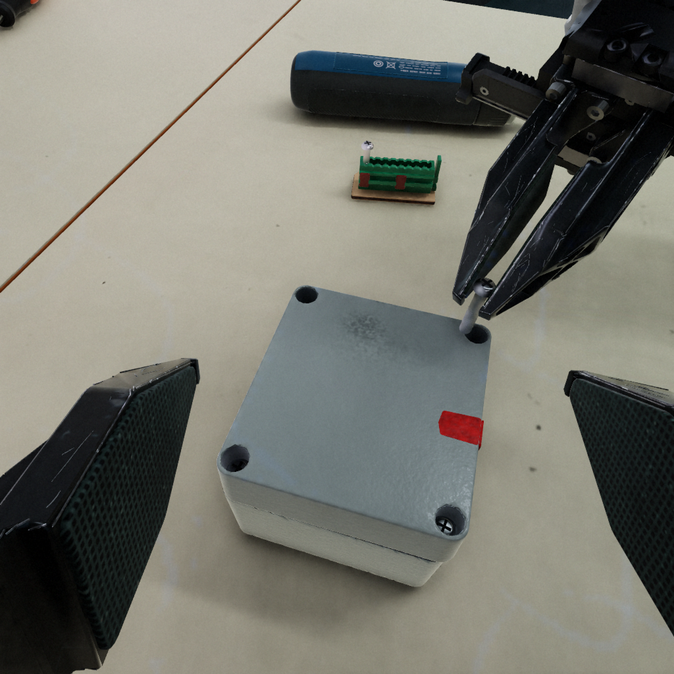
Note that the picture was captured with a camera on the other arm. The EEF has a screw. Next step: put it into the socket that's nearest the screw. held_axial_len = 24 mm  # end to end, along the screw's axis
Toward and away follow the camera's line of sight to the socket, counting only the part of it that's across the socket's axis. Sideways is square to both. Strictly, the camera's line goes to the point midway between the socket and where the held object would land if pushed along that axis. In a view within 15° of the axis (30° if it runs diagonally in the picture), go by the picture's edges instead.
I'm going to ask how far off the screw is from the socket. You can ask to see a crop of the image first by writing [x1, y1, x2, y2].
[420, 270, 520, 370]
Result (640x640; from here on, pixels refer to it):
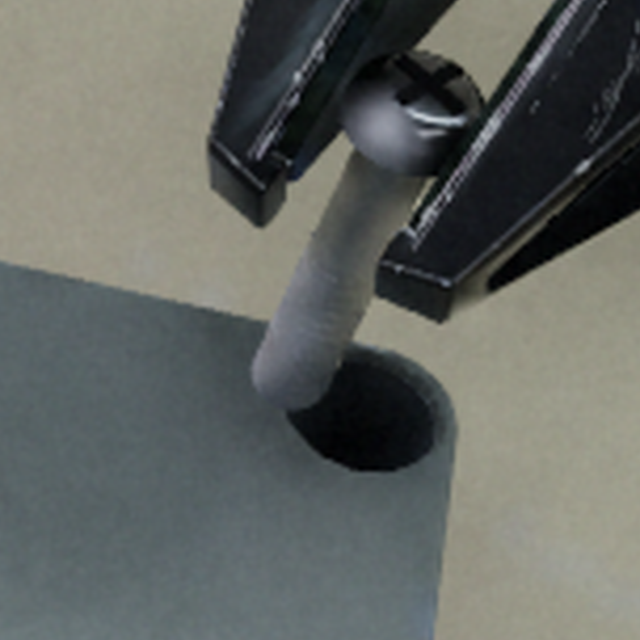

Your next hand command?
Tilt the screw's back end 4 deg left, pivoting on its lower end. Shift the screw 4.4 mm right and 2.5 mm away from the camera. Then push it straight in.
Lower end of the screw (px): (284, 387)
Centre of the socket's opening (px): (363, 410)
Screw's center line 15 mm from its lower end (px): (371, 205)
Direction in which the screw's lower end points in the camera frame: [-0.09, 0.61, 0.79]
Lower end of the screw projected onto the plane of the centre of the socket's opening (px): (274, 414)
